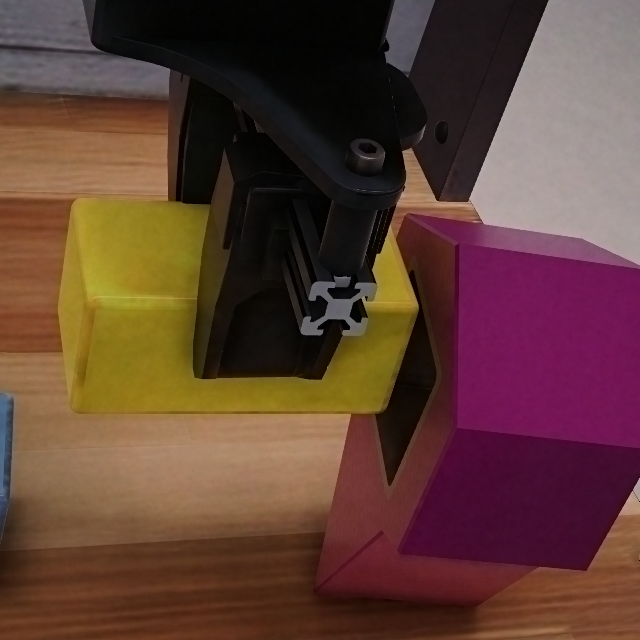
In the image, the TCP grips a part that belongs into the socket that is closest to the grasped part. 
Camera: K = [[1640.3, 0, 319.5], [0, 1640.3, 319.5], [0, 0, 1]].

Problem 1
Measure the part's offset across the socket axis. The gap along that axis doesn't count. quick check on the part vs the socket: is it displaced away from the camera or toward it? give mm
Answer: away from the camera, 2.1 mm
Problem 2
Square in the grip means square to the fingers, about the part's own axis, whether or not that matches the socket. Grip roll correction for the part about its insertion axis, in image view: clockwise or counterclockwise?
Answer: counterclockwise
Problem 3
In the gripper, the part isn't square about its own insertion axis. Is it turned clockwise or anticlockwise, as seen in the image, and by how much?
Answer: clockwise, 2°
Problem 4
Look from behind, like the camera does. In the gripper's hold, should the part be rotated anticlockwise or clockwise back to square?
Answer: It should be rotated anticlockwise by 2 degrees.
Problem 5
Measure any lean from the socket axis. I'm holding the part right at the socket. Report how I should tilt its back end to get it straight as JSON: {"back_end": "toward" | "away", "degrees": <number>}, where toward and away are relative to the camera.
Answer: {"back_end": "away", "degrees": 2}
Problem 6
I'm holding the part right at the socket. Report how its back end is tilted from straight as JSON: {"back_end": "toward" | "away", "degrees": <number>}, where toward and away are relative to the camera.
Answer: {"back_end": "toward", "degrees": 2}
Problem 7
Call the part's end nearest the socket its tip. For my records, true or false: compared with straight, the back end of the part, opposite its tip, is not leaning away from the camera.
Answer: True
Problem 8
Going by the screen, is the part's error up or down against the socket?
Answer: The error is up on the screen.
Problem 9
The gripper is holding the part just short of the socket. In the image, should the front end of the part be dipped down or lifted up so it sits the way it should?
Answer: down
